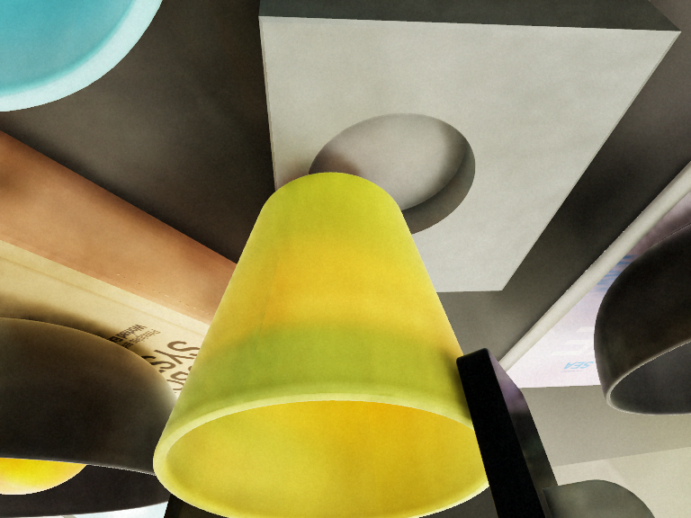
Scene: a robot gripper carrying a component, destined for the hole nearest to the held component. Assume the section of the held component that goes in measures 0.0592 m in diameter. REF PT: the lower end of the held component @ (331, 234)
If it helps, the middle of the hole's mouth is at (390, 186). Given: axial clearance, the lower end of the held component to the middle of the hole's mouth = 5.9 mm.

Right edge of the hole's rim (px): (475, 175)
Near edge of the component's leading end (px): (319, 170)
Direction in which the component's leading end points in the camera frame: [-0.02, -0.69, 0.72]
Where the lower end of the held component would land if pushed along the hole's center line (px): (330, 222)

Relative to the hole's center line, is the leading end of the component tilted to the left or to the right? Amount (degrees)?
Right, 1°

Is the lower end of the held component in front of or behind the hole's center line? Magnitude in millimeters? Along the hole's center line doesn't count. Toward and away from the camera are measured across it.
Behind, 15.0 mm

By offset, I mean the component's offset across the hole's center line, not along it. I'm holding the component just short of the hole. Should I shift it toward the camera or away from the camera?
I should shift it toward the camera.

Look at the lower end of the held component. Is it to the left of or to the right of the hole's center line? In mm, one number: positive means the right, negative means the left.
-23.3

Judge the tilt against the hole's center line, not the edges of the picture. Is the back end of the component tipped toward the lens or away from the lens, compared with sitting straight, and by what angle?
Toward the lens, 11°

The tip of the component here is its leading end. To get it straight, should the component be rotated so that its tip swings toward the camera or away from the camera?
Toward the camera
